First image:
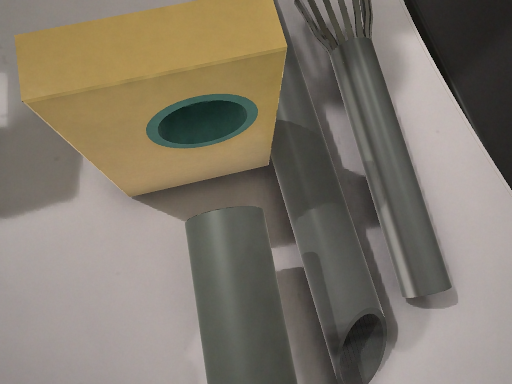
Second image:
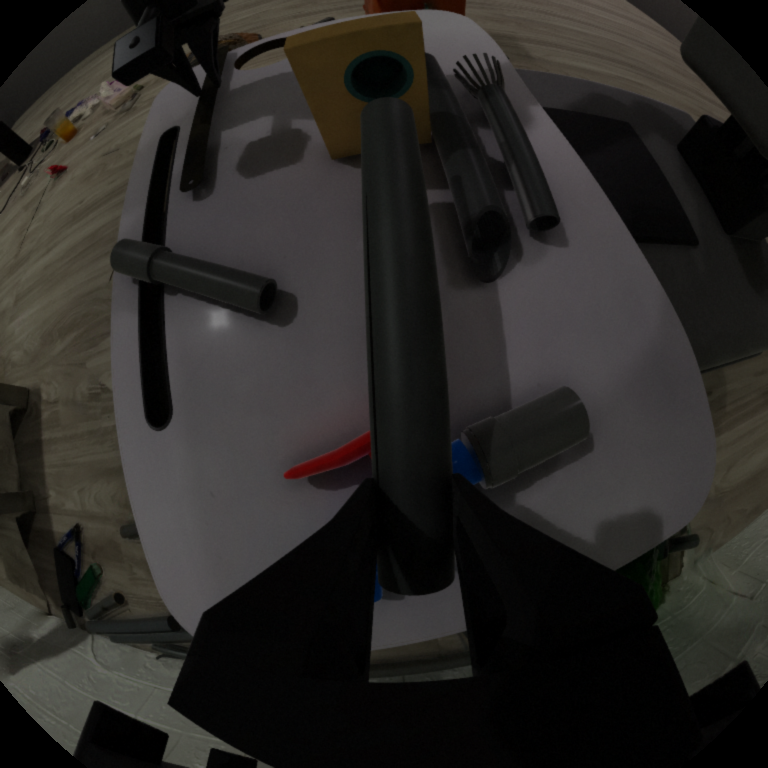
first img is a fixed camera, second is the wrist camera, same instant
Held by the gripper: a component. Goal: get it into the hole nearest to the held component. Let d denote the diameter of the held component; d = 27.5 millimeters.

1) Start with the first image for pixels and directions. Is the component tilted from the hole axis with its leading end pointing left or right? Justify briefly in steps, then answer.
Leading end at (224, 217)
50 mm back along its center line: (250, 370)
If it were straight, that would be at (259, 368)
The difference has a component of 9.7 px left
At about 3.2 px/mm, that's 9.7 / 3.2 = 3.0 mm
Its tail end leans asin(3.0 / 50) = 3° that way, so its leading end points right
Final answer: Right
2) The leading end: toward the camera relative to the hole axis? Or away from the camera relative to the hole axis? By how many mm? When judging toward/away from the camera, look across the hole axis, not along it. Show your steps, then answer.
The first image: leading end at (224, 217), hole at (203, 124)
The second image: leading end at (387, 116), hole at (379, 77)
Let g be the gap along the axis, d the offset away from the first image's camera, and s the offset to the right in the first image
s ≈ -0.2 mm
In the first image it looks 32.4 mm out along the axis: 0.9 g + 0.43 d = 32.4
In the second image it looks 22.6 mm out along the axis: 0.5 g + 0.87 d + 0.02 s = 22.6
Solving: g = 32.5 mm, d = 7.3 mm
Final answer: Away, 7.3 mm
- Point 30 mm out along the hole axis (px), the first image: (222, 205)
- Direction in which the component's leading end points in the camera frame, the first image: [-0.18, -0.95, 0.26]
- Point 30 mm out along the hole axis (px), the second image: (384, 103)
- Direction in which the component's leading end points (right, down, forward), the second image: [-0.05, -0.99, 0.13]
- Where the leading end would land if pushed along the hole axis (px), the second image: (380, 87)
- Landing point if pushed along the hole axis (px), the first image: (204, 133)
